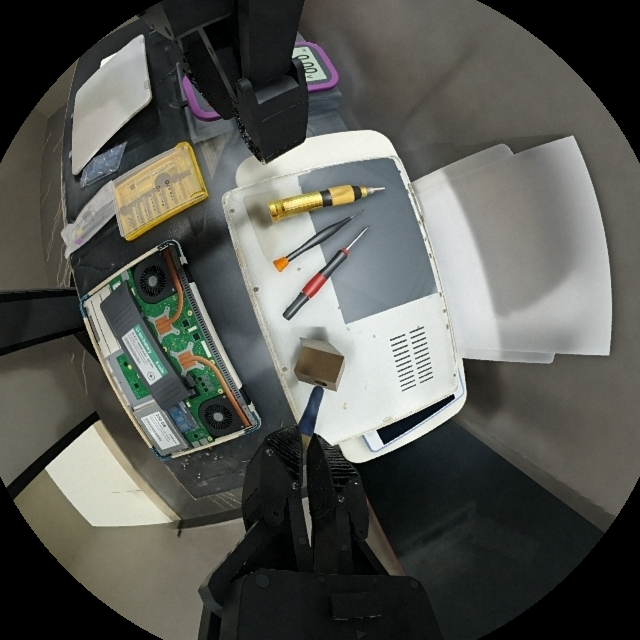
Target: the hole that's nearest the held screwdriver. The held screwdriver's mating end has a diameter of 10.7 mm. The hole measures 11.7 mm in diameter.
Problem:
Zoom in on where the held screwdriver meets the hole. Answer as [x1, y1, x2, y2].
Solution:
[270, 350, 370, 450]
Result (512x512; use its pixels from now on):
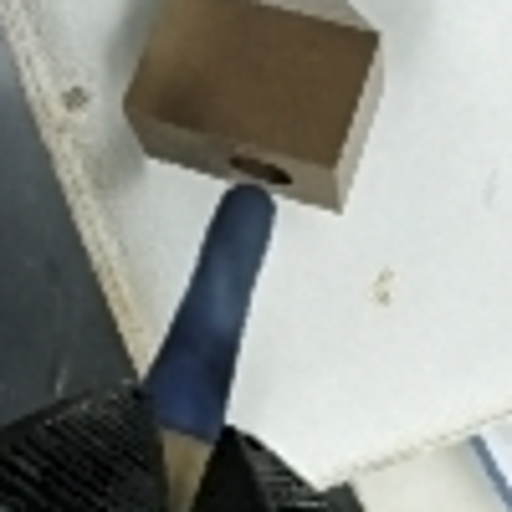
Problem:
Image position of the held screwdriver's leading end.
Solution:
(254, 188)
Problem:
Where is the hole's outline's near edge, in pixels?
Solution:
(263, 161)
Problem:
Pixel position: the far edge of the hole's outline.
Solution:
(257, 179)
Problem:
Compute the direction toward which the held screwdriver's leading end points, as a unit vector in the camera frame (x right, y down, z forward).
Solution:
[0.29, -0.76, 0.59]
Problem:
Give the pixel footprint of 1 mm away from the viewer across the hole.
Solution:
1.6
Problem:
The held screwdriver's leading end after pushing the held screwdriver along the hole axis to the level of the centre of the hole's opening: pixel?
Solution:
(265, 158)
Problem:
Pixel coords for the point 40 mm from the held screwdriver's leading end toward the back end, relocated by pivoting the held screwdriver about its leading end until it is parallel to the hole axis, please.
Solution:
(170, 411)
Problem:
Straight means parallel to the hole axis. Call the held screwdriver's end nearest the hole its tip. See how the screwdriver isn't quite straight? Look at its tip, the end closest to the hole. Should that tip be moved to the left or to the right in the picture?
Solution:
Right
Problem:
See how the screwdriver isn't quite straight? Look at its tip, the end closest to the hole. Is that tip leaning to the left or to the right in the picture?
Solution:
Left
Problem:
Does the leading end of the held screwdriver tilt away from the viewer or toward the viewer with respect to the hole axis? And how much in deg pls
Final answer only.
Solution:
away, 5°
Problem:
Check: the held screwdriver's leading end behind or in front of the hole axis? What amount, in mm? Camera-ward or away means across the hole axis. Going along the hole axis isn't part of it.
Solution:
Hard to tell from this view: probably between 20.0 mm in front and 6.0 mm in front. A closer look or another angle would help.
